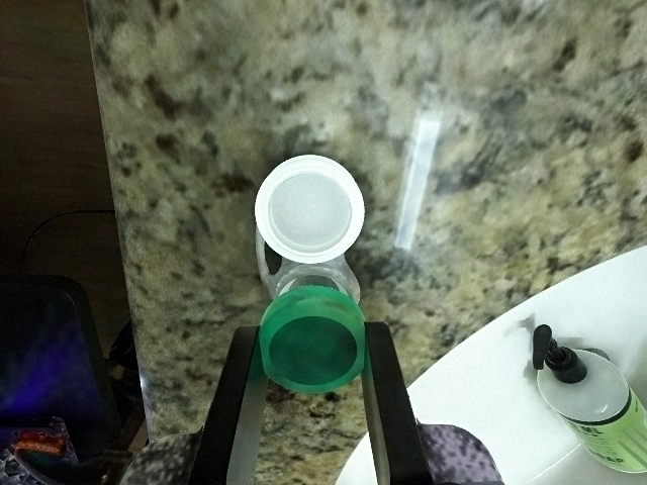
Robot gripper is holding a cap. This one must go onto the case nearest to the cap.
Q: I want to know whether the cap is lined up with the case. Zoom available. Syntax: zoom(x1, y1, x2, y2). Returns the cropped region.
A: zoom(200, 240, 390, 430)
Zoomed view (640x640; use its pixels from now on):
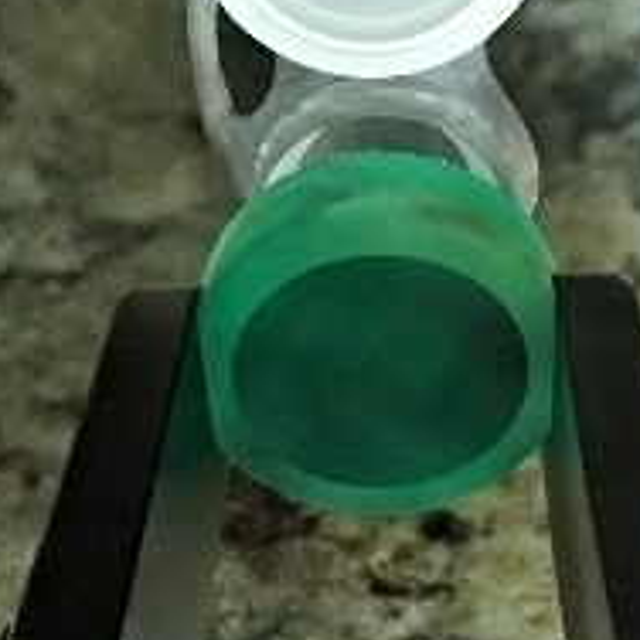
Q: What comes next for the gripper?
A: It's lined up and straight, so push it straight on.
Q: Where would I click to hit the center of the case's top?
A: [382, 227]
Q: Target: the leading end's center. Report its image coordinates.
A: [381, 303]
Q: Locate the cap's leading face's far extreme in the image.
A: [377, 437]
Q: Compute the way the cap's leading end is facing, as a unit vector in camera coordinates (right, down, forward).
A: [-0.03, -0.38, 0.92]
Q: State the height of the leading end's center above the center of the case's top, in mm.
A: 11.5 mm
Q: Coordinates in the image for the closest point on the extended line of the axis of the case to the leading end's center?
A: [380, 304]
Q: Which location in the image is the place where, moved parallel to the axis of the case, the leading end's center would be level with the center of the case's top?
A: [383, 226]
